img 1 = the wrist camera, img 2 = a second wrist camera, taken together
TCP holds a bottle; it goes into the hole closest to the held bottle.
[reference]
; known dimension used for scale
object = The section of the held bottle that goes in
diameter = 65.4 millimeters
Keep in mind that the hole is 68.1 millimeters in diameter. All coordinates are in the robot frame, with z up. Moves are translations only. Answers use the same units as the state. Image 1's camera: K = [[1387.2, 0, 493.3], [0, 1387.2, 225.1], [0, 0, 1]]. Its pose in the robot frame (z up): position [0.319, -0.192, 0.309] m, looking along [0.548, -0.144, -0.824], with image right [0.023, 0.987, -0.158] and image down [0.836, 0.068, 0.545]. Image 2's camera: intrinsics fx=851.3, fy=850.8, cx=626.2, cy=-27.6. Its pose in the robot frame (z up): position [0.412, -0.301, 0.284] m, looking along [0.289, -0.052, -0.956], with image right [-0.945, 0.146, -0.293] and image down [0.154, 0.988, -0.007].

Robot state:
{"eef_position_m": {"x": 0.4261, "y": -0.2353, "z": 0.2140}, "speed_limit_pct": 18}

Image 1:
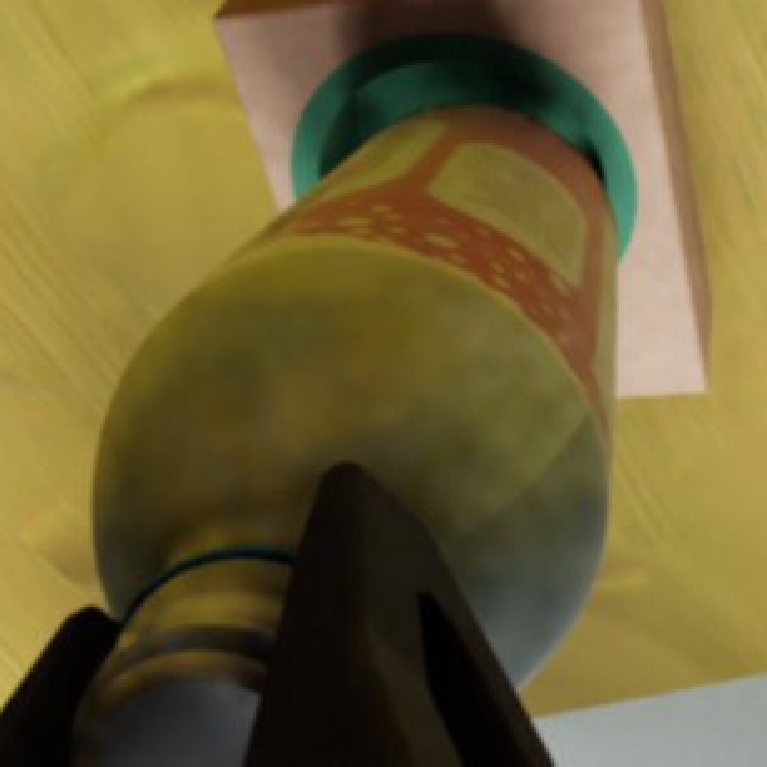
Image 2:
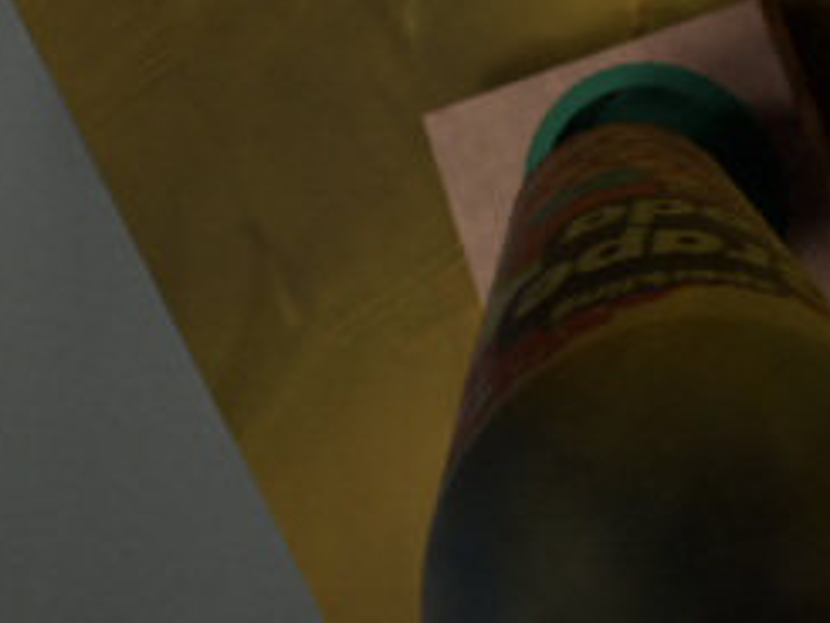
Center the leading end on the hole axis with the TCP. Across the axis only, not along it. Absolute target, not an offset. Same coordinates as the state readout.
{"x": 0.4243, "y": -0.2410, "z": 0.2140}
